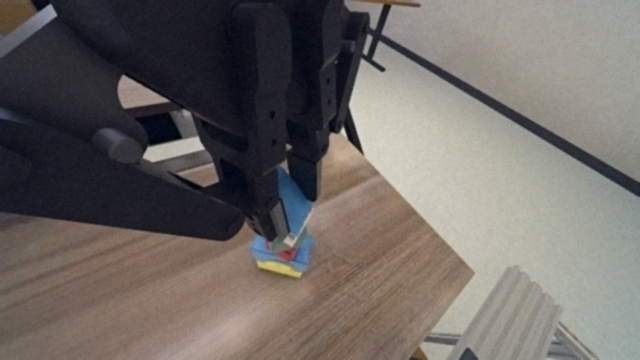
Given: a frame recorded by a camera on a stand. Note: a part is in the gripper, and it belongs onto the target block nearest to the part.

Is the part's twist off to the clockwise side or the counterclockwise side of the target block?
counterclockwise
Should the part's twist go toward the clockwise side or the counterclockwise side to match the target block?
clockwise
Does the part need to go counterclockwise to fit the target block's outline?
No
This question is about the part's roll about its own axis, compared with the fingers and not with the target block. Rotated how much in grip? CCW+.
+12.6°
